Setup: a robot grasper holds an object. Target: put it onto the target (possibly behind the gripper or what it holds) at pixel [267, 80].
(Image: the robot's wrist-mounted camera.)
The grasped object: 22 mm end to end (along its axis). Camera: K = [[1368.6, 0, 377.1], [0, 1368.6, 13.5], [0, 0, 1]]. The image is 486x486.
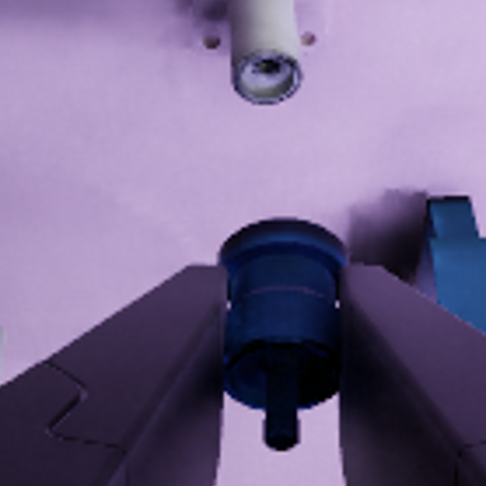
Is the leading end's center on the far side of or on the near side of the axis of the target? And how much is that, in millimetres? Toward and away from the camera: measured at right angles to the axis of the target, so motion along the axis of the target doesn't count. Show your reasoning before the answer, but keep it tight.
Leading end at (283, 257), target at (267, 80)
Gap along the axis ≈ 24.8 mm
Pushed straight on, it lands at (268, 100)
Its miss has a component of 20.6 px to the far side
Scale that way ≈ 6.33 px/mm
Offset = 20.6 / 6.33 = 3.3 mm
Answer: 3.3 mm to the far side
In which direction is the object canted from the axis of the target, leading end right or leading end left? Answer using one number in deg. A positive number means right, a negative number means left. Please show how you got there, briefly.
Leading end at (283, 257)
20 mm back along its center line: (281, 425)
If it were straight, that would be at (298, 418)
The difference has a component of 17.0 px left
At about 10.67 px/mm, that's 17.0 / 10.67 = 1.6 mm
Its rear end leans asin(1.6 / 20) = 5° that way, so its leading end points right
Answer: 5
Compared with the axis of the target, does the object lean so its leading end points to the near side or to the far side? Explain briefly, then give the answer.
Leading end at (283, 257)
20 mm back along its center line: (281, 425)
If it were straight, that would be at (298, 418)
The difference has a component of 6.2 px to the far side
At about 6.38 px/mm, that's 6.2 / 6.38 = 1.0 mm
Its rear end leans asin(1.0 / 20) = 3° that way, so its leading end points to the near side
Answer: near side
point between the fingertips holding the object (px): (295, 295)
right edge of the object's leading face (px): (348, 254)
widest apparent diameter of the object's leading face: 131 px
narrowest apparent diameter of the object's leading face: 83 px
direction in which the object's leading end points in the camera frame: [-0.04, -0.66, 0.75]
